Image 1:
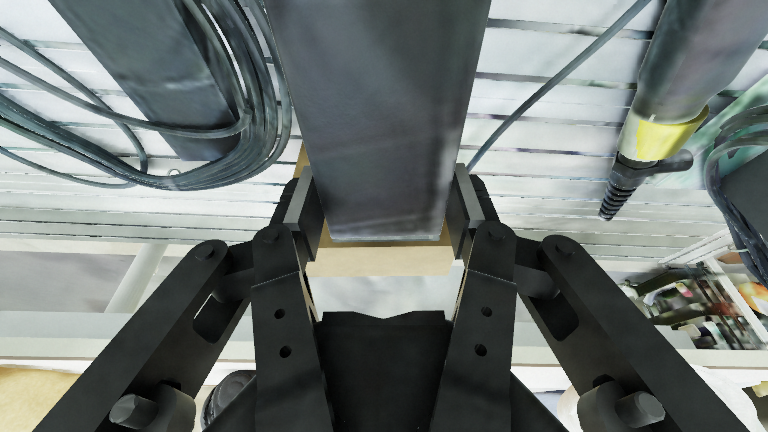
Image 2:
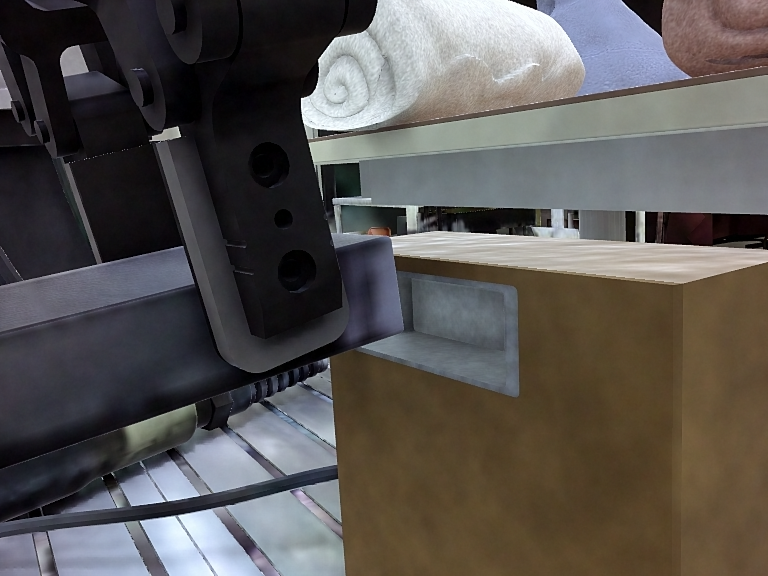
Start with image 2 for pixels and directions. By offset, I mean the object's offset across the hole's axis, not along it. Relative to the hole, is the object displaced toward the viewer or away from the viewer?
Toward the viewer
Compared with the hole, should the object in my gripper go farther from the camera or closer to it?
It should go farther from the camera.
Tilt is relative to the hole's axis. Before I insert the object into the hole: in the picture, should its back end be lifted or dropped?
Lifted
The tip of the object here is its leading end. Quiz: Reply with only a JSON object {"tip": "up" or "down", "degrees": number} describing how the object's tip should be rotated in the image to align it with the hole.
{"tip": "down", "degrees": 6}
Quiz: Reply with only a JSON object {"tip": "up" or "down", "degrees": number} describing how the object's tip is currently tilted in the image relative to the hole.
{"tip": "up", "degrees": 6}
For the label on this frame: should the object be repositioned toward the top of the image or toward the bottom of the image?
Bottom
